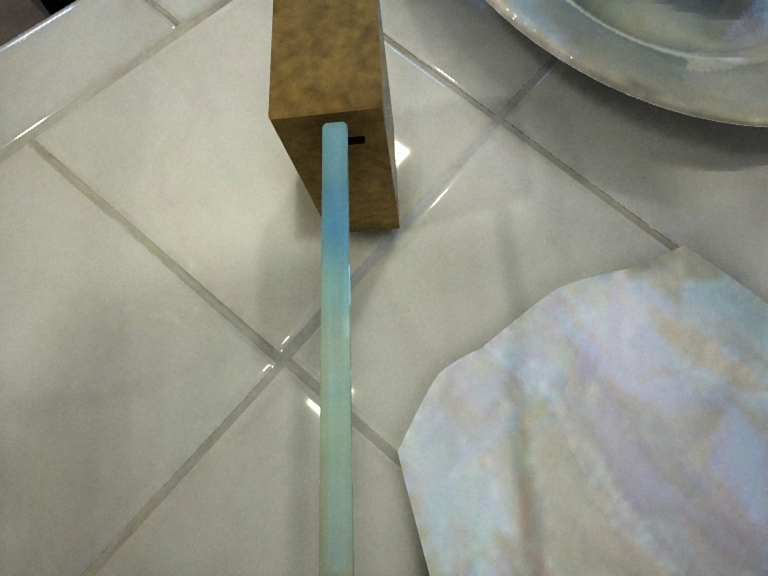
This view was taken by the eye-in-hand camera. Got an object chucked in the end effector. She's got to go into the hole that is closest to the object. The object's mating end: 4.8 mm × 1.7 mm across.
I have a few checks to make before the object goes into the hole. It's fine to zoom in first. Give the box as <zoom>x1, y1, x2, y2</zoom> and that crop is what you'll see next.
<zoom>210, 20, 460, 270</zoom>
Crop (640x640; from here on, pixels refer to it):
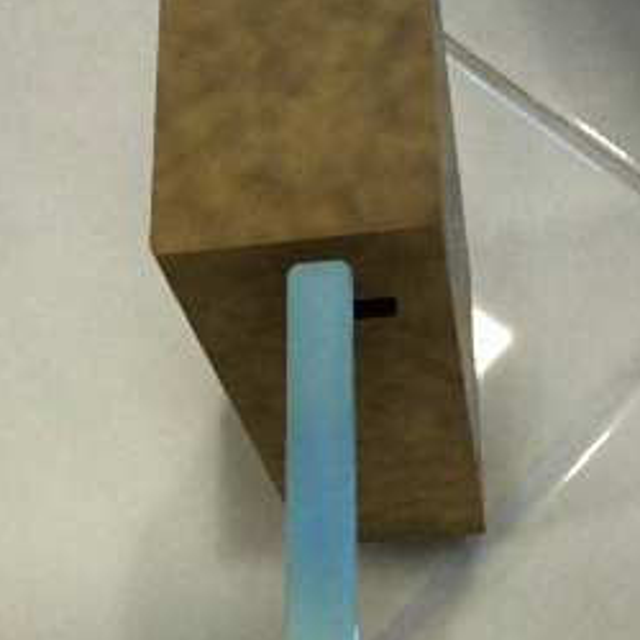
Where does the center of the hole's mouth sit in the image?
(363, 309)
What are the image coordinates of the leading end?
(320, 267)
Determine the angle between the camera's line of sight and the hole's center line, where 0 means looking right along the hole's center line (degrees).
53°
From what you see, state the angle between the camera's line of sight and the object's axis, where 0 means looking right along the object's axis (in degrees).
51°
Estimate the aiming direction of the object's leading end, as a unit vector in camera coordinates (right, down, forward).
[-0.04, -0.95, 0.31]
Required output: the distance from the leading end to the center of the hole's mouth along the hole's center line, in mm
1.9 mm
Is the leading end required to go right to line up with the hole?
yes
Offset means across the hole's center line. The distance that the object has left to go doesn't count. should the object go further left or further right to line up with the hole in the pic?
further right
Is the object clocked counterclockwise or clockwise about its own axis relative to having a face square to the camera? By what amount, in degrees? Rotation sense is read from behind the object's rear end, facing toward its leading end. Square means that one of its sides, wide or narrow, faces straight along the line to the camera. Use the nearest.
counterclockwise, 11°
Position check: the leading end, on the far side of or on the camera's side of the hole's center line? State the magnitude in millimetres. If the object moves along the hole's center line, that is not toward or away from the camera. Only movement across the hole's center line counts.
camera's side, 7.4 mm
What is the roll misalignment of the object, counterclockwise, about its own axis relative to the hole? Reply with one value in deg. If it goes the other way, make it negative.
-1
